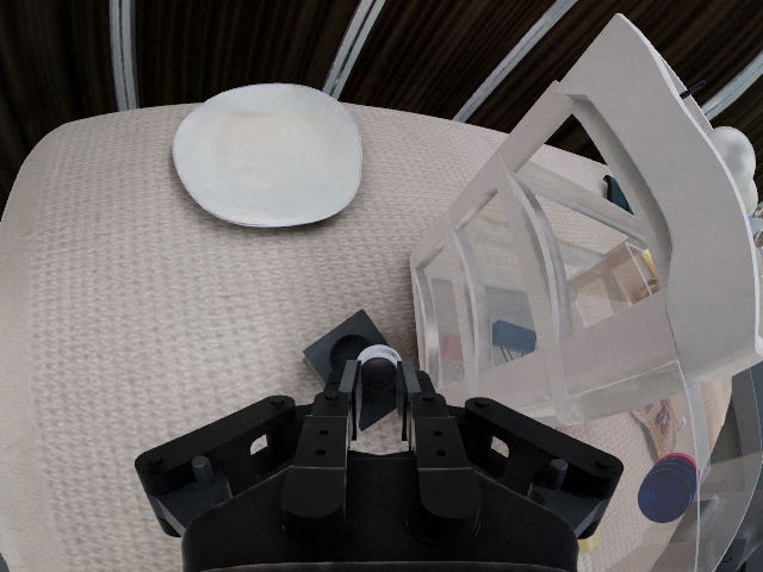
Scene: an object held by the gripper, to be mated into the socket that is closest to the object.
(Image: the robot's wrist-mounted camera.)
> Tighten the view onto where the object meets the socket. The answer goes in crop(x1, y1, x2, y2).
crop(270, 250, 460, 440)
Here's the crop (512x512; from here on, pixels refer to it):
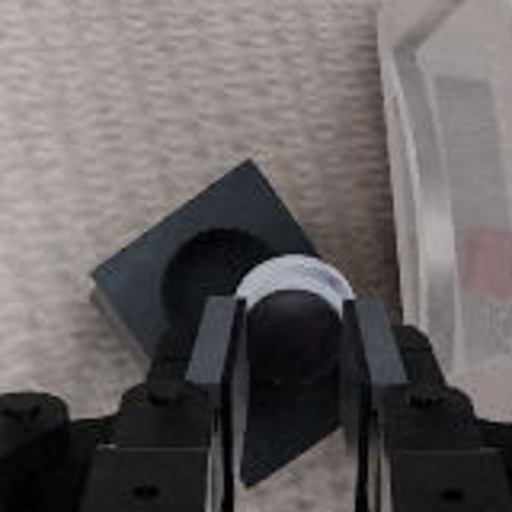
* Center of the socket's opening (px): (224, 293)
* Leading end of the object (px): (294, 309)
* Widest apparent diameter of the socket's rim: 130 px
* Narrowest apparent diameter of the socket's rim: 127 px
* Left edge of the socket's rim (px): (160, 292)
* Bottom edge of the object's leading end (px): (294, 362)
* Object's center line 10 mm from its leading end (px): (294, 335)
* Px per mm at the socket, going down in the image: 5.0
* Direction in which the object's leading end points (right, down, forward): [-0.01, -0.23, 0.97]
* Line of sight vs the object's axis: 27 deg
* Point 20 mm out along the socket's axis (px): (217, 305)
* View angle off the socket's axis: 7 deg
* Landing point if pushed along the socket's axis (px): (293, 303)
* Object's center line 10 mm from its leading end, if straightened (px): (295, 316)
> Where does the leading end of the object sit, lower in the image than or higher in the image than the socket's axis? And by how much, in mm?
Lower, 2.0 mm
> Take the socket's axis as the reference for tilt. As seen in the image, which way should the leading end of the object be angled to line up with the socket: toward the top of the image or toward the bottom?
bottom
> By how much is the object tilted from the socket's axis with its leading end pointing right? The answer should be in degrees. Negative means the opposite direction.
0
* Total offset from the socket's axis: 13.8 mm
